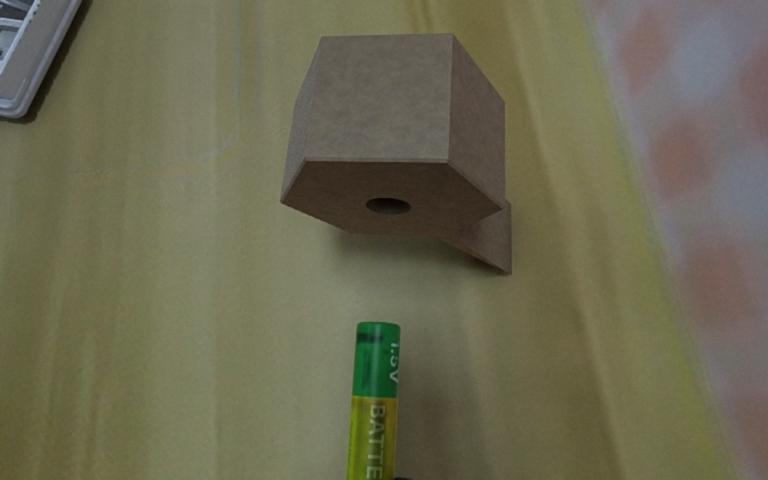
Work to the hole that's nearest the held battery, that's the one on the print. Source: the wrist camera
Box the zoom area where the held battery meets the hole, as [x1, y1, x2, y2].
[170, 120, 530, 480]
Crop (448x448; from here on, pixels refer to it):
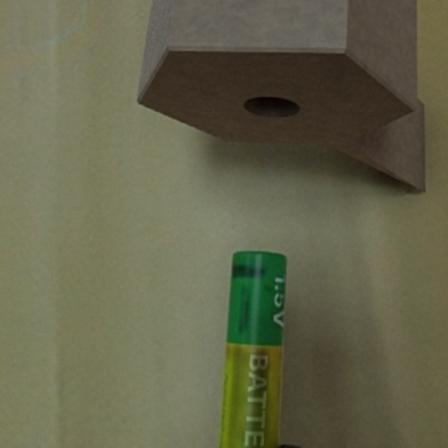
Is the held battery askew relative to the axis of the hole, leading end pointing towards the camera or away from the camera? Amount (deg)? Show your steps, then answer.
If it were straight, the held battery would be seen about 85° from end-on
It's seen about 83° from end-on
Its rear end leans 85 - 83 = 2° towards the camera, so its leading end points away from the camera
Answer: 2 deg away
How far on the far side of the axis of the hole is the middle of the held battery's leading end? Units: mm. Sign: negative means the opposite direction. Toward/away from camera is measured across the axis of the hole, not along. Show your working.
Leading end at [259, 253], hole at [271, 107]
Gap along the axis ≈ 28.5 mm
Pushed straight in, it lands at [270, 112]
Its miss has a component of 5.0 px away from the camera
Scale that way ≈ 1.75 px/mm
Offset = 5.0 / 1.75 = 2.9 mm
Answer: +2.9
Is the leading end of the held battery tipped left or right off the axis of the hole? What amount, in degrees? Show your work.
Leading end at [259, 253]
30 mm back along its center line: [249, 429]
If it were straight, that would be at [246, 428]
The difference has a component of 3.6 px right
At about 5.79 px/mm, that's 3.6 / 5.79 = 0.6 mm
Its rear end leans asin(0.6 / 30) = 1° that way, so its leading end points left
Answer: 1 deg left
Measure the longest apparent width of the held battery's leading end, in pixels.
55
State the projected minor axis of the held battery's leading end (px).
6
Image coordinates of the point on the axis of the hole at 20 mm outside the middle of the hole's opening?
[264, 206]
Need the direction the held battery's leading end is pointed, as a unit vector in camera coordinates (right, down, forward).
[0.05, -0.95, 0.30]
